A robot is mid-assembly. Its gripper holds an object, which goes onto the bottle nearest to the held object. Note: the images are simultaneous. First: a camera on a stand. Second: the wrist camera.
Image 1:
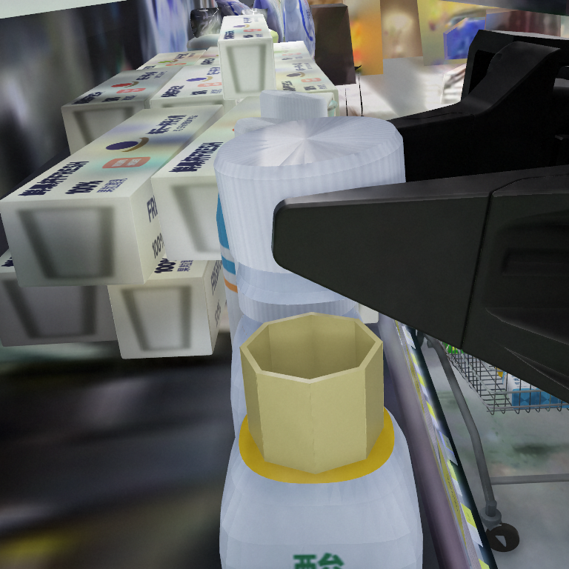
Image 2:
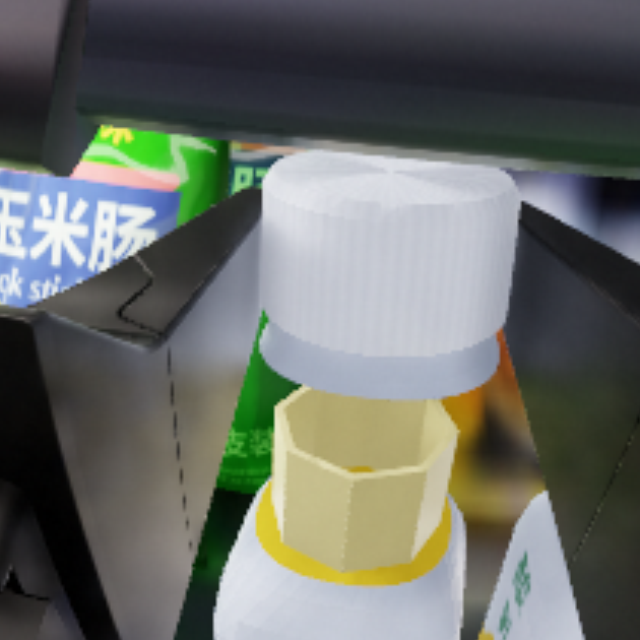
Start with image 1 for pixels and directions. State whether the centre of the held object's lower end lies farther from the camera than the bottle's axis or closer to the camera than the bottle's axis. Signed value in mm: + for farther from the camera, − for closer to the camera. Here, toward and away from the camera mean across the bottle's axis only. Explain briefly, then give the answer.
Image 1: bottom at (321, 262), bottle at (310, 344)
Image 2: bottom at (381, 338), bottle at (365, 420)
Let g be the gap along the axis, d the offset away from image 1's camera, and s the offset to the right in image 1
s ≈ 3.3 mm
In image 1 it looks 16.9 mm out along the axis: 0.87 g + 0.49 d - 0.01 s = 16.9
In image 2 it looks 1.1 mm across the axis (right is positive): 1.0 d - 0.04 s = 1.1
Solving: g = 18.8 mm, d = 1.2 mm
=> +1.2

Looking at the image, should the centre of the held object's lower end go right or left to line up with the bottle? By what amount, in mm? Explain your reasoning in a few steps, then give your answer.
Bottom at (321, 262), bottle at (310, 344)
Gap along the axis ≈ 18.8 mm
Pushed straight on, it lands at (325, 340)
Its miss has a component of 15.0 px right
Scale that way ≈ 4.55 px/mm
Offset = 15.0 / 4.55 = 3.3 mm
=> left, 3.3 mm

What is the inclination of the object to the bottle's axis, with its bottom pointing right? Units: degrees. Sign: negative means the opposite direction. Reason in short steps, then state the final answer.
Bottom at (321, 262)
20 mm back along its center line: (309, 170)
If it were straight, that would be at (316, 169)
The difference has a component of 7.1 px left
At about 5.09 px/mm, that's 7.1 / 5.09 = 1.4 mm
Its tail end leans asin(1.4 / 20) = 4° that way, so its bottom points right
=> +4

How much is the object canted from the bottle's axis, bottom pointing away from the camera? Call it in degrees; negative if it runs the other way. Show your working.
If it were straight, the object would be seen about 67° from end-on
It's seen about 66° from end-on
Its tail end leans 67 - 66 = 1° closer to the camera, so its bottom points farther from the camera
=> +1
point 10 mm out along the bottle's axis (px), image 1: (308, 303)
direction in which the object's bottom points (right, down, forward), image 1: [0.14, 0.89, 0.43]
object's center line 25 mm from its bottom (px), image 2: (392, 180)
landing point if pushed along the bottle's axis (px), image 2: (370, 433)

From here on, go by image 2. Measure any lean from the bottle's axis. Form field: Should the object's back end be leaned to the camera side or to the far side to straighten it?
The back end should be leaned 4° to the camera side.
